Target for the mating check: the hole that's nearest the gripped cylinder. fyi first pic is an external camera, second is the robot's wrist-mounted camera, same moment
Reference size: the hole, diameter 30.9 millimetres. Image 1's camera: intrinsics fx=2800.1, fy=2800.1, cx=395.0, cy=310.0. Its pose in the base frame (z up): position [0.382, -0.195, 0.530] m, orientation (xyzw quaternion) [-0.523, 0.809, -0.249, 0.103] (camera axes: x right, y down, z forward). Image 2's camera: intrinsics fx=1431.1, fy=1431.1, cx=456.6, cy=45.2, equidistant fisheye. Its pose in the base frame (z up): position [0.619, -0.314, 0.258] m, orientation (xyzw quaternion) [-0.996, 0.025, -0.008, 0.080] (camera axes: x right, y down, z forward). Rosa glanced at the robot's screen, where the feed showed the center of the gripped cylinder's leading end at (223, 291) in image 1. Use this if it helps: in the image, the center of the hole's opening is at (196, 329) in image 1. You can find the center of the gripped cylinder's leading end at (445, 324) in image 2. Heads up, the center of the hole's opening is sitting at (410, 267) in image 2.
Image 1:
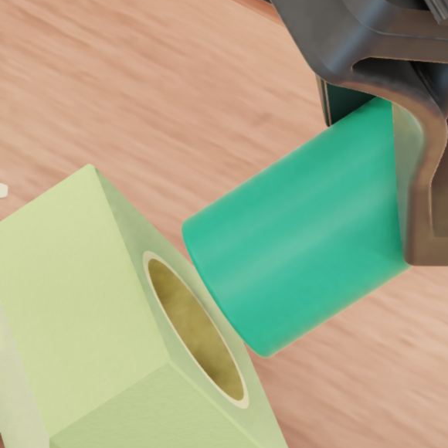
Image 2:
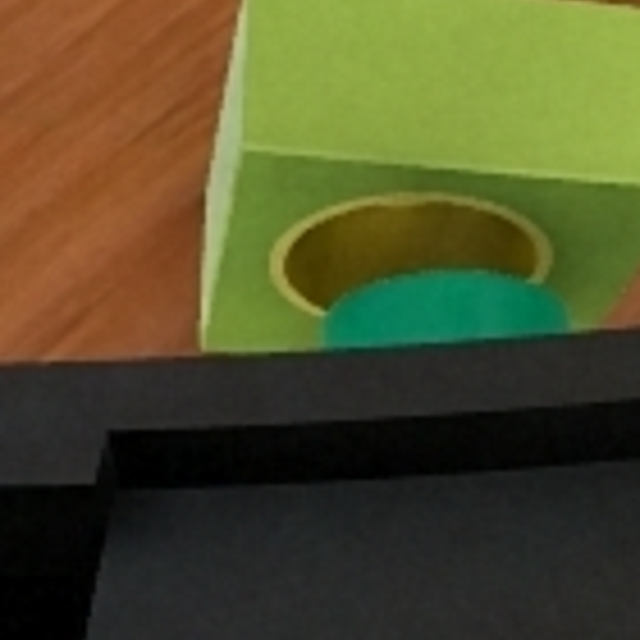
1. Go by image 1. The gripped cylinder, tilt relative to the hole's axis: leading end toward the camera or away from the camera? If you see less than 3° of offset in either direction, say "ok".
ok

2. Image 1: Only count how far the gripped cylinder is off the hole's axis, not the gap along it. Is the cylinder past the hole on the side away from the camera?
Yes
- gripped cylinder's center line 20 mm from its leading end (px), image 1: (314, 234)
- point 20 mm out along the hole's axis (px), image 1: (286, 271)
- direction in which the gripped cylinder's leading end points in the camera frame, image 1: [-0.85, 0.52, 0.12]
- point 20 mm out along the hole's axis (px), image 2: (416, 420)
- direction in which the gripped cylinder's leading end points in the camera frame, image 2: [-0.05, -0.81, 0.58]
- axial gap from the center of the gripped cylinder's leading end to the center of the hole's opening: 7.7 mm
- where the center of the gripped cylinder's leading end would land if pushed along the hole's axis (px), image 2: (442, 267)
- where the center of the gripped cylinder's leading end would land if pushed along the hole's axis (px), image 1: (188, 313)
